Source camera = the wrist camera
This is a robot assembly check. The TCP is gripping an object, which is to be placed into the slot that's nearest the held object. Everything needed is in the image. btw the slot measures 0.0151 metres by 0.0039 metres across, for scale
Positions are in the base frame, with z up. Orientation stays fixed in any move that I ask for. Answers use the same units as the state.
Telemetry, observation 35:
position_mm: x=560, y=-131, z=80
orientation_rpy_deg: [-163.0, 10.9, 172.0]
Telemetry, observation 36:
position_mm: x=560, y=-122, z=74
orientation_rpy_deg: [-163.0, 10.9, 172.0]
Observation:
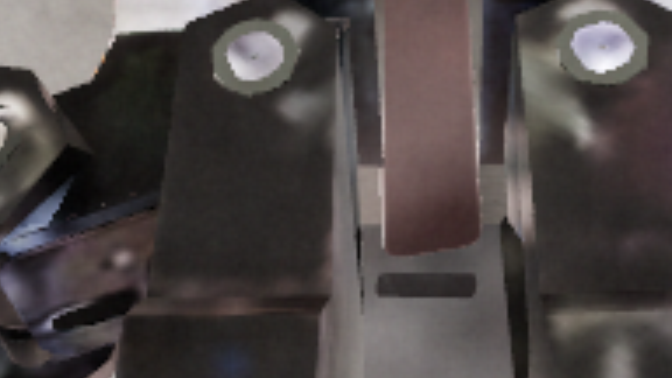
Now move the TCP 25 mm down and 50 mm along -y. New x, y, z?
x=560, y=-172, z=49
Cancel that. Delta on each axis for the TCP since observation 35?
x=0, y=9, z=-6
